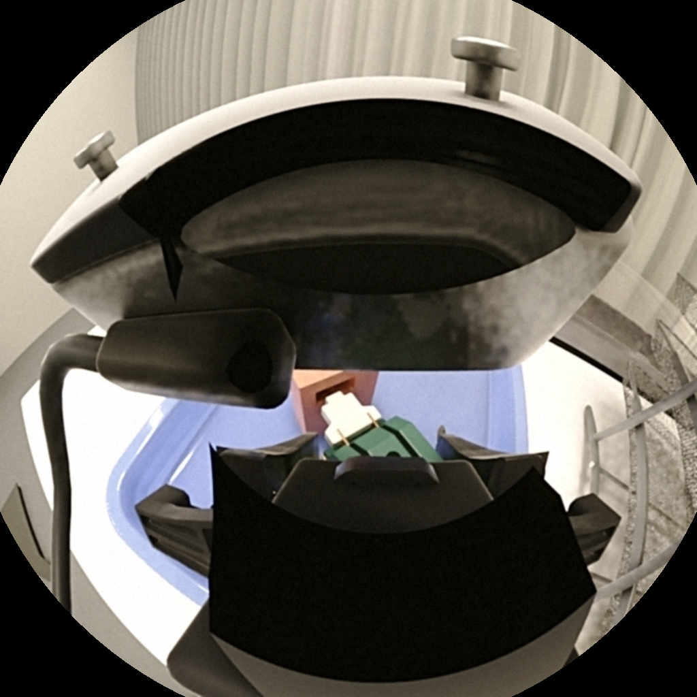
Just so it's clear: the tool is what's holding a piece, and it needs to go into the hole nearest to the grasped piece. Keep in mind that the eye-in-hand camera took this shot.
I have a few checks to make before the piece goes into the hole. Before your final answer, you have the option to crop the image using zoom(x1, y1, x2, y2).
zoom(270, 340, 400, 470)
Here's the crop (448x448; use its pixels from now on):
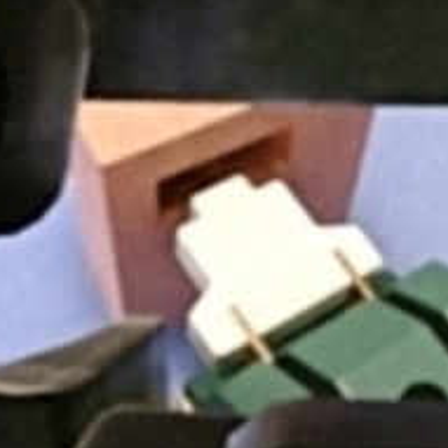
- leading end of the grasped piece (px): (214, 197)
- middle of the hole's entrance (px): (225, 175)
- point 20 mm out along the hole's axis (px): (285, 266)
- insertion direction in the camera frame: [-0.50, -0.65, 0.57]
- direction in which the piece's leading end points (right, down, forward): [-0.55, -0.66, 0.51]
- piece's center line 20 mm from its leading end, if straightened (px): (273, 291)
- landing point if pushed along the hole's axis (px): (207, 186)

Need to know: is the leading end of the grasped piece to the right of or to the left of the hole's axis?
left

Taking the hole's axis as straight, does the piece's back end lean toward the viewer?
no

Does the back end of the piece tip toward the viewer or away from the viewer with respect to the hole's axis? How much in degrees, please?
4 deg away

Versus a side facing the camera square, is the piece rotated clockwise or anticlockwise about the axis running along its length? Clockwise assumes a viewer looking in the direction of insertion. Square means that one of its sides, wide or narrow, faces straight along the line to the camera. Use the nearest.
clockwise

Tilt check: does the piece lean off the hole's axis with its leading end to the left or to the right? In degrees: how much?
3 deg left

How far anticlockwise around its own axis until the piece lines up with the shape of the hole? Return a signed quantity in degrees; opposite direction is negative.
2
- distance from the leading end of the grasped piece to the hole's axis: 4 mm
